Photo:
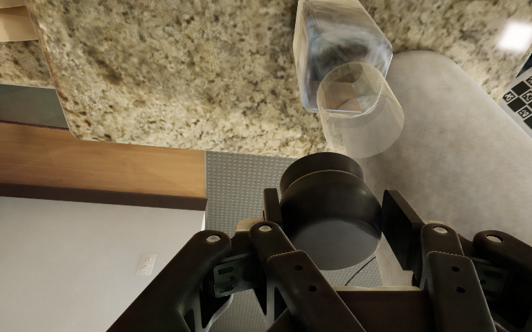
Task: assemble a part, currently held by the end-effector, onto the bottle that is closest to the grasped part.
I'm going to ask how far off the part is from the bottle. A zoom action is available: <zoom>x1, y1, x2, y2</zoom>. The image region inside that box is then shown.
<zoom>180, 0, 470, 290</zoom>
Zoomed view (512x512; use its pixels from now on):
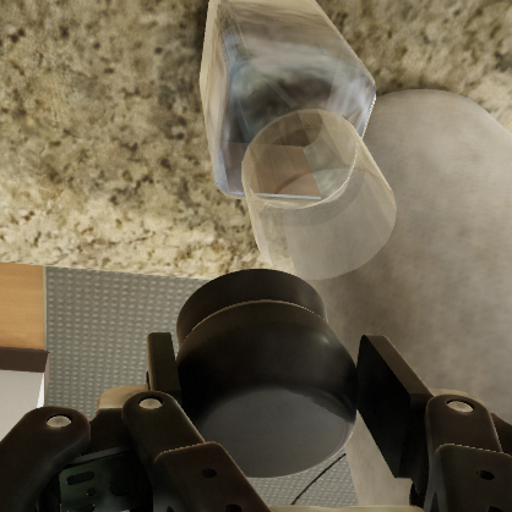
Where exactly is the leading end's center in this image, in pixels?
[250, 326]
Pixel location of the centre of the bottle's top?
[325, 228]
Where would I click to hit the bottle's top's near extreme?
[314, 171]
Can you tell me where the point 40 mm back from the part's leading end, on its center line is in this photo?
[269, 428]
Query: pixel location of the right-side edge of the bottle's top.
[396, 209]
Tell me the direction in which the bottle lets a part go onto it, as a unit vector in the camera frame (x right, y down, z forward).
[0.00, -0.66, 0.75]
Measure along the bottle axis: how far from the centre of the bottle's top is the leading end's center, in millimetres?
18.7 mm
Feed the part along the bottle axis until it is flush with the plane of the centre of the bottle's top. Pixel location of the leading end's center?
[243, 288]
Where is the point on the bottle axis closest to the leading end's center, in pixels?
[339, 265]
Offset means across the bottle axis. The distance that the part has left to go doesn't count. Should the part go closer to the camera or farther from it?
Closer
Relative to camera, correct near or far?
Near
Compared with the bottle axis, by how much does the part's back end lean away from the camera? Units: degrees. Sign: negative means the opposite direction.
-1
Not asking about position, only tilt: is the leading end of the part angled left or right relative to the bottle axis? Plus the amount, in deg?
left, 1°
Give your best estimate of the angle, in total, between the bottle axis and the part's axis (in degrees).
1°
